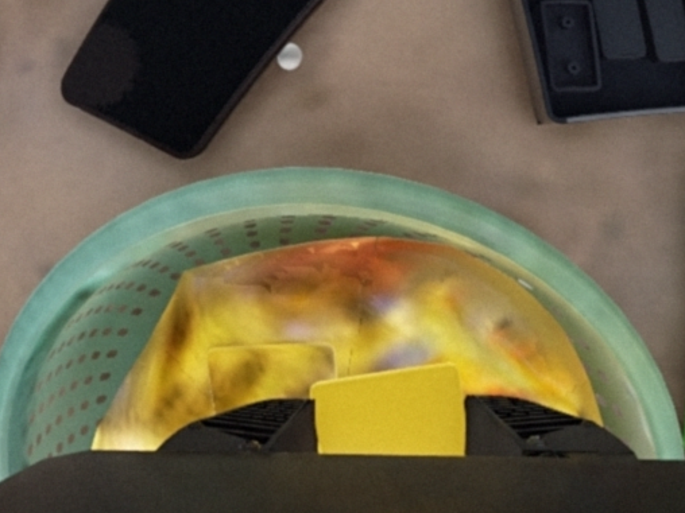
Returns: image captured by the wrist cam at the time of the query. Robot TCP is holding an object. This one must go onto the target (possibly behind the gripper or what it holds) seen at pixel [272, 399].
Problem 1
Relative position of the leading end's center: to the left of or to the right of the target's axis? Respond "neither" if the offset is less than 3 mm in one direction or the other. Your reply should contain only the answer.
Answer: right
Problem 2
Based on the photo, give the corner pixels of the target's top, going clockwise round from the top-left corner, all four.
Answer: (203,353), (332,348), (339,443), (218,446)
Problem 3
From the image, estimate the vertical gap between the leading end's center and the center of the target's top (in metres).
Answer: 0.019 m
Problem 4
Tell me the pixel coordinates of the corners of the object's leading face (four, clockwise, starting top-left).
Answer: (311,382), (456,360), (470,472), (331,492)
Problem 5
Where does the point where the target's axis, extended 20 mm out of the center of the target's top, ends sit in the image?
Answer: (259,427)
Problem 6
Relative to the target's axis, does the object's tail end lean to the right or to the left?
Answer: left
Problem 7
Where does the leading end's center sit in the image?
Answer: (392,428)
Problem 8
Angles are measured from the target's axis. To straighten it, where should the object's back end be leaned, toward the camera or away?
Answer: It should be leaned away from the camera.
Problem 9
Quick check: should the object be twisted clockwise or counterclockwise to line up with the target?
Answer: clockwise
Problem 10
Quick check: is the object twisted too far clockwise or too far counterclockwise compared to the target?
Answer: counterclockwise
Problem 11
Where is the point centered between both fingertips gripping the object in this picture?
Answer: (389,436)
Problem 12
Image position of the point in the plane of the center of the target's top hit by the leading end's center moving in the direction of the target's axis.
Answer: (392,400)
